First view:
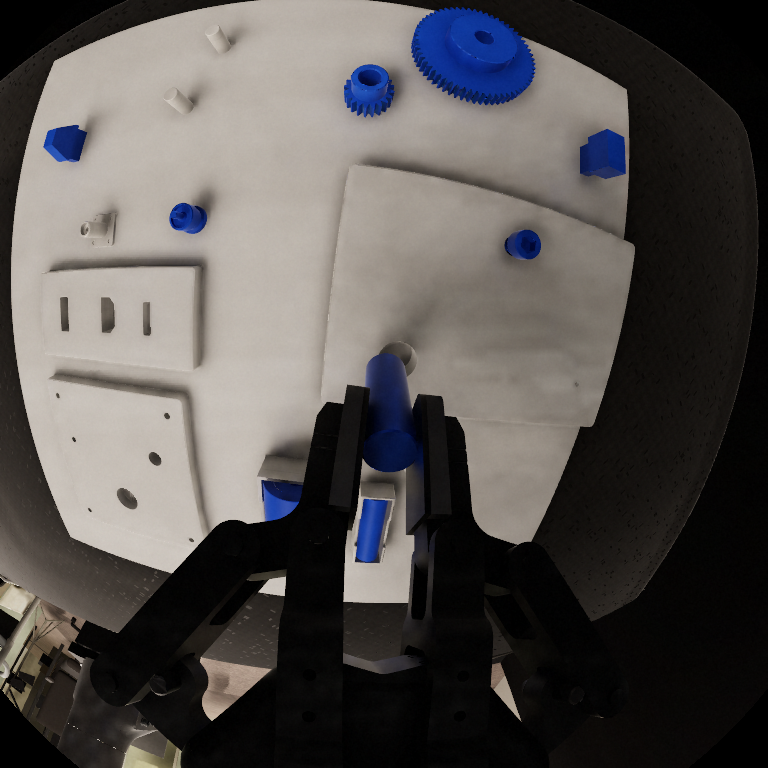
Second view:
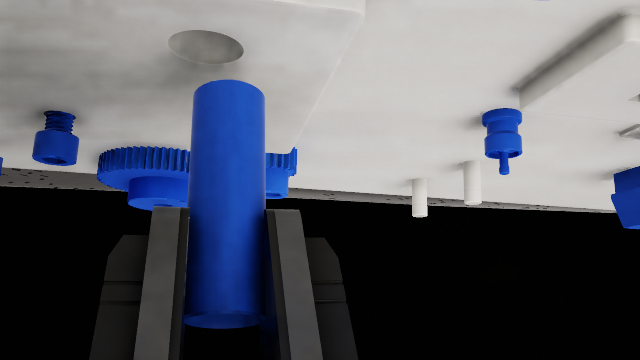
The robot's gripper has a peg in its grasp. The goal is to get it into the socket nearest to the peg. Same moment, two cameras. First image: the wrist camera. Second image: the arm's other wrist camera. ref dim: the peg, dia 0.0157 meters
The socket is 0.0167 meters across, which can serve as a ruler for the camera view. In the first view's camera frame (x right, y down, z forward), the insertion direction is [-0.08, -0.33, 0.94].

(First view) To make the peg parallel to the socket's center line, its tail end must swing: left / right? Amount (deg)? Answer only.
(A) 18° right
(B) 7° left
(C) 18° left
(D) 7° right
D

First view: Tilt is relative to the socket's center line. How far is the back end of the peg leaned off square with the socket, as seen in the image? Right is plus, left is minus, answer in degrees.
-7°

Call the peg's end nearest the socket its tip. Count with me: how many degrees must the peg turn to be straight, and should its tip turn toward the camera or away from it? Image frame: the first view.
9 degrees, away from the camera.

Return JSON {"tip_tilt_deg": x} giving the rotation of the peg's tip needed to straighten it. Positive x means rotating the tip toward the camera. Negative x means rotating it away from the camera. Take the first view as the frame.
{"tip_tilt_deg": -9}

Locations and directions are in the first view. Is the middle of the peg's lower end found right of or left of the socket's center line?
left

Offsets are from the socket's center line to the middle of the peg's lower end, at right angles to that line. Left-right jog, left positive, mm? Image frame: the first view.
-6.1 mm
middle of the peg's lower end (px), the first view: (385, 370)
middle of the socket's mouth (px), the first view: (397, 360)
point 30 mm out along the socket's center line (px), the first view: (407, 383)
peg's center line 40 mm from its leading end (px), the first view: (389, 433)
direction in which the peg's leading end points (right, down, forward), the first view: [-0.02, -0.49, 0.87]
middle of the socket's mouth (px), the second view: (205, 48)
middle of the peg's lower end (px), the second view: (229, 97)
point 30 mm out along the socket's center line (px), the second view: (195, 176)
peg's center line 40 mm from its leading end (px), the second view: (225, 274)
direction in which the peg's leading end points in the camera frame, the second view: [-0.04, -0.91, 0.41]
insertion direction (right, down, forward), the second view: [0.03, -0.97, 0.24]
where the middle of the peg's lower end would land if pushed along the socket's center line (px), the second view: (232, 48)
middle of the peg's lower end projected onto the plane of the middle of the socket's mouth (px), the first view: (383, 362)
